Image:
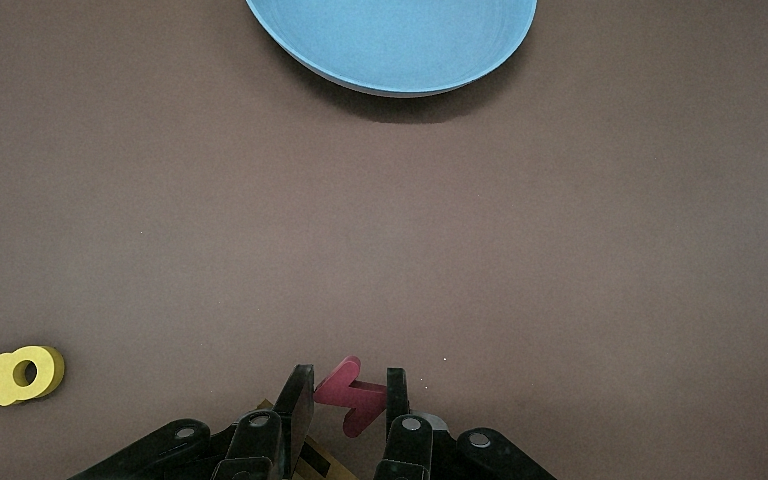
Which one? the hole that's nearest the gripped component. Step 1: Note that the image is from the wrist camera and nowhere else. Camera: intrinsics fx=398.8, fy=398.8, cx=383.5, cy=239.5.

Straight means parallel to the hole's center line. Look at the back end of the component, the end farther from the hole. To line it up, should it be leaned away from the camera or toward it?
Toward it
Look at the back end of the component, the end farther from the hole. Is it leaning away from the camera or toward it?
Away
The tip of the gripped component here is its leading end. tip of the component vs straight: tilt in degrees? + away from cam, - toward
-4.5°
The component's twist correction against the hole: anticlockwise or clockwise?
The twist correction is clockwise.
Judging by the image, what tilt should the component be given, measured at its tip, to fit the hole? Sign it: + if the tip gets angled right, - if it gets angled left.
5.0°
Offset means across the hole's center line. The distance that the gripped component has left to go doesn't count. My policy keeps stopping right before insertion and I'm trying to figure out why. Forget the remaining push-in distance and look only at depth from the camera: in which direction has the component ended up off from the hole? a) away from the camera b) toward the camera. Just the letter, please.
a
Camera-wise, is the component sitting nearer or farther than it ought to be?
farther
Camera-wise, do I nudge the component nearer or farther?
nearer
